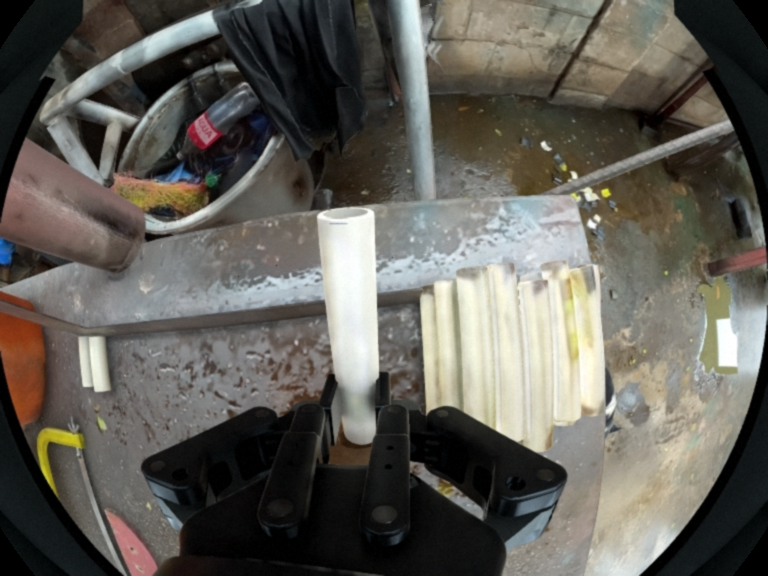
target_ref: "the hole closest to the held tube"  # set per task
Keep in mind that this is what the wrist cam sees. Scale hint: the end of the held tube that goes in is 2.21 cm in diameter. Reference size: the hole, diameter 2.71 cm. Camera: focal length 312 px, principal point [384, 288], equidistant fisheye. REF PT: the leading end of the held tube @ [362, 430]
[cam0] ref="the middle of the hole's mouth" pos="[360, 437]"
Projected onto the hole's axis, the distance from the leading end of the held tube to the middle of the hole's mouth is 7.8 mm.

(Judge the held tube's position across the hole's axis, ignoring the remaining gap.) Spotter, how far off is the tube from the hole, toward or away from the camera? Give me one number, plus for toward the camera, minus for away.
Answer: +5.4 mm
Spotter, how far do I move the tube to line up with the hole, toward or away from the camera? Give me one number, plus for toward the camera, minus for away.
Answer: -5.4 mm
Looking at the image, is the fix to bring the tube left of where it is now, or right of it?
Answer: The fix is to bring it left.
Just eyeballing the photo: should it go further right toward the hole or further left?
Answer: It should go further left.
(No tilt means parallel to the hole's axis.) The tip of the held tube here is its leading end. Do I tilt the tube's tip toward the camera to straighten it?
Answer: Yes.
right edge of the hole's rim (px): [381, 435]
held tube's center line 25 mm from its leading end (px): [359, 402]
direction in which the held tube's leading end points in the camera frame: [0.02, 0.90, 0.43]
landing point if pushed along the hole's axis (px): [363, 441]
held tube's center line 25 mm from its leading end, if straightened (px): [359, 393]
